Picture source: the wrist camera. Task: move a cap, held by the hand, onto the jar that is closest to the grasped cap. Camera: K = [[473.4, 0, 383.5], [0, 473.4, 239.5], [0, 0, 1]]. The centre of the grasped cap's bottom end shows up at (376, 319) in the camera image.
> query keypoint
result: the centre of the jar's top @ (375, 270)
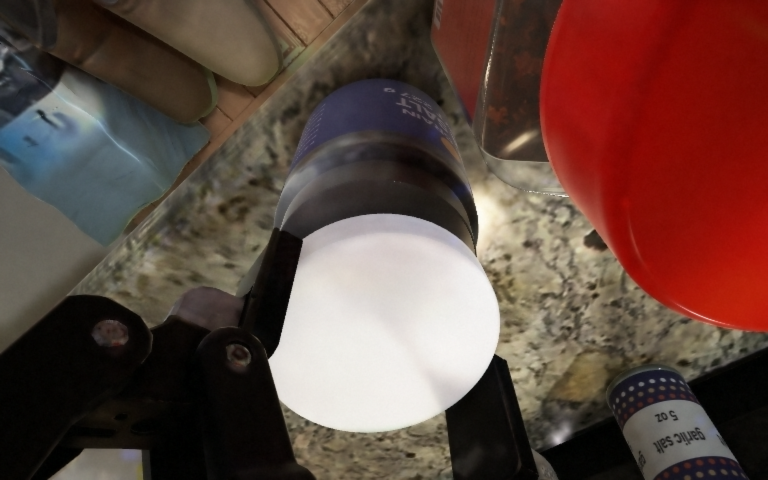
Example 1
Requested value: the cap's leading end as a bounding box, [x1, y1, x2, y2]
[258, 212, 490, 405]
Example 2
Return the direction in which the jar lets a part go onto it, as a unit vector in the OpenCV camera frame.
[-0.02, -0.57, 0.82]
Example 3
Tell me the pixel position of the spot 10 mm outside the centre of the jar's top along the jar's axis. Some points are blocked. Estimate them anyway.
(375, 293)
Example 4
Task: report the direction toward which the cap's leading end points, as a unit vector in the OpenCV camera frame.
[-0.10, -0.44, 0.89]
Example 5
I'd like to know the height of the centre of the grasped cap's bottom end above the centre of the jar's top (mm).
9 mm
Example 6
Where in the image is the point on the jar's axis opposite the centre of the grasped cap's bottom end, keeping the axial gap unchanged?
(375, 290)
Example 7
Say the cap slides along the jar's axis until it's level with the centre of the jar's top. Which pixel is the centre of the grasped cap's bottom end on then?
(376, 299)
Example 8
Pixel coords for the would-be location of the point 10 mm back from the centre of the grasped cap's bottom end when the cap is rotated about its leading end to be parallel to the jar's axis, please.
(377, 345)
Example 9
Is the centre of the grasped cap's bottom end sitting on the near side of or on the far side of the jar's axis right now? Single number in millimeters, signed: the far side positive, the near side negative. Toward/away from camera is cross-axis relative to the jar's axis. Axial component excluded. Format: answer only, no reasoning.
11
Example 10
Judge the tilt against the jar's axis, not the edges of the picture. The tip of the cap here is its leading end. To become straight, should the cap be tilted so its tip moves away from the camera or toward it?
It should be tilted so its tip moves toward the camera.
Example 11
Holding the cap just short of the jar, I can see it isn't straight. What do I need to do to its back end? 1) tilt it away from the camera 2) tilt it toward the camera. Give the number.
1
